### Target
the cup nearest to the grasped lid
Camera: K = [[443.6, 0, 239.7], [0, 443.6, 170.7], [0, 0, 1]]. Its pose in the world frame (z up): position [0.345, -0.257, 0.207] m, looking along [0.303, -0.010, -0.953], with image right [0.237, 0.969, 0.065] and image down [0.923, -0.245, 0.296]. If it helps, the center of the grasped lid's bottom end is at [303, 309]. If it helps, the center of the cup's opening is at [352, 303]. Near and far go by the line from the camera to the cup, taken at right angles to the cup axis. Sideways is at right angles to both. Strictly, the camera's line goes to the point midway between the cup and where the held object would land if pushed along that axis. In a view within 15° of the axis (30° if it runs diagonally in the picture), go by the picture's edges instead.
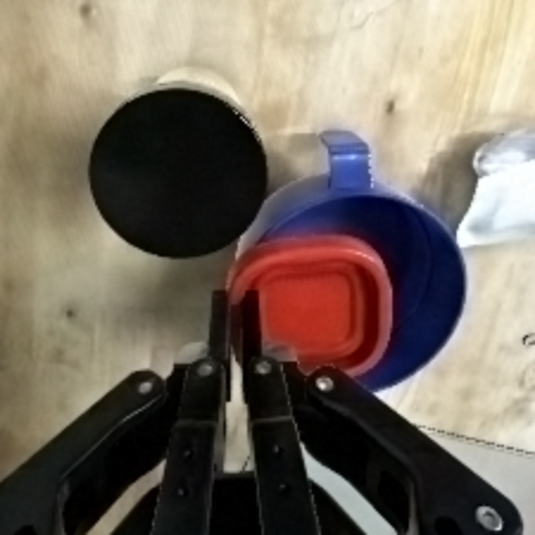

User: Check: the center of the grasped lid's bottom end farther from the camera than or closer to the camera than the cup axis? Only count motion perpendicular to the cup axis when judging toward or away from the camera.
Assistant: Closer

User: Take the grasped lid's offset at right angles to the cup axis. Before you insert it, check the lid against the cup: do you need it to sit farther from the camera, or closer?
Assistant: Farther

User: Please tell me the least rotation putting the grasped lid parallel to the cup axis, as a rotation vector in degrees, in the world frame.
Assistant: [-3, -2, 0]

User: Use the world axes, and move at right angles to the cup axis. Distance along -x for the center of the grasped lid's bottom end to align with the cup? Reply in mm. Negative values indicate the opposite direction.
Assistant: -9.5

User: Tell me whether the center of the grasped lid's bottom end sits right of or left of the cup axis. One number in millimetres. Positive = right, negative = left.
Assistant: -20.6

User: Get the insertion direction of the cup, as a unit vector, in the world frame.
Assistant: [0.00, 0.00, -1.00]
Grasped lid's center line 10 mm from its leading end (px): [306, 324]
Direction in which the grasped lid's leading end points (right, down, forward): [-0.02, -0.34, 0.94]
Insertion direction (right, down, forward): [-0.06, -0.30, 0.95]
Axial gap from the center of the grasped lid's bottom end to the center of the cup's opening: 8.3 mm
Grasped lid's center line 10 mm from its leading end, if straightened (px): [308, 323]
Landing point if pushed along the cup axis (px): [299, 298]
